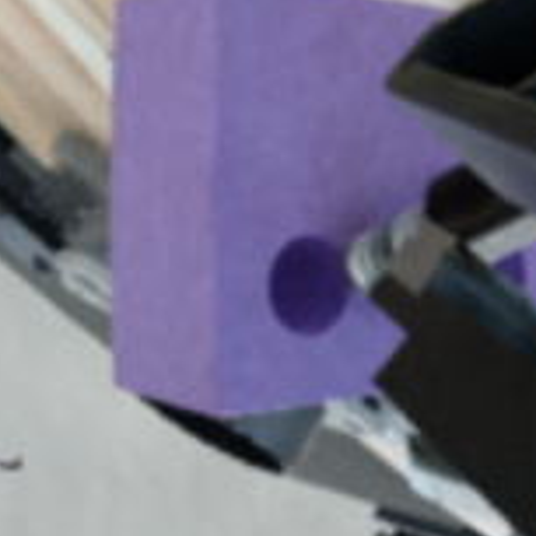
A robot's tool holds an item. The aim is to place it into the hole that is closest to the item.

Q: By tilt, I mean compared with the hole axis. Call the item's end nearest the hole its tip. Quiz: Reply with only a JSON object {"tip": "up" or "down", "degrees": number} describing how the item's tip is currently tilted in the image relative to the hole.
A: {"tip": "down", "degrees": 22}
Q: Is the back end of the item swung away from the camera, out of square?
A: Yes
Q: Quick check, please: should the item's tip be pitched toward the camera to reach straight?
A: No
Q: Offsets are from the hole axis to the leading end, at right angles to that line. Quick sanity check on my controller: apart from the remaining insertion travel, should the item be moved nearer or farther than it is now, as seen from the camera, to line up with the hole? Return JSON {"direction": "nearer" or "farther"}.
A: {"direction": "nearer"}
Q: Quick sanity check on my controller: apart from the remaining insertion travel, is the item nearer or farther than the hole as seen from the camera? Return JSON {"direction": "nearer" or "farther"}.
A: {"direction": "farther"}
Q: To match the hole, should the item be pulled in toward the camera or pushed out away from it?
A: Pulled in
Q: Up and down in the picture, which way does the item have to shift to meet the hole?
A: Down
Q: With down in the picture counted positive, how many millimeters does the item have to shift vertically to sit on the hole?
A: 4 mm
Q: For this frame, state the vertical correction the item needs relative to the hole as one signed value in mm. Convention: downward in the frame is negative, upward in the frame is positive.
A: -4 mm
